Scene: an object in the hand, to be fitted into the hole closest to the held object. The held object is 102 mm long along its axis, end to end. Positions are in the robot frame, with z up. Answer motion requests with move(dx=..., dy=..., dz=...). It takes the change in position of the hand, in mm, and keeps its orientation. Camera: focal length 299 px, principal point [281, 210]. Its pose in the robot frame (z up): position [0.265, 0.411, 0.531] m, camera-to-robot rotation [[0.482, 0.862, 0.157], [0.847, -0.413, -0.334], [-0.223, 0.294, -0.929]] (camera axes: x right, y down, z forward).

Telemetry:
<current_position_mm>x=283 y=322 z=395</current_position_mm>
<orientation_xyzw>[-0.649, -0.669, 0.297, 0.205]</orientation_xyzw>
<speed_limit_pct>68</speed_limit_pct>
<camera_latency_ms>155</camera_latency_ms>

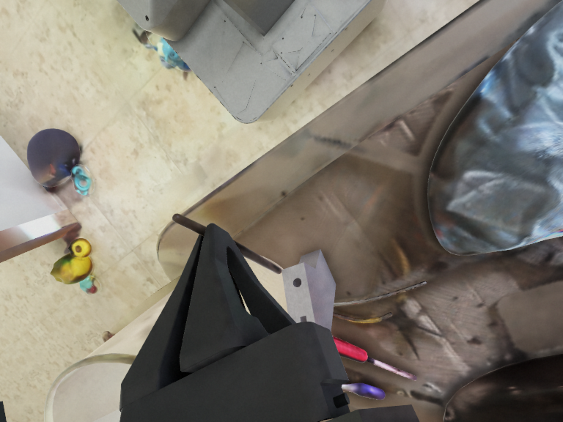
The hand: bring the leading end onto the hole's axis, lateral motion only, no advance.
move(dx=5, dy=4, dz=4)
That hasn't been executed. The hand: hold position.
move(dx=0, dy=0, dz=0)
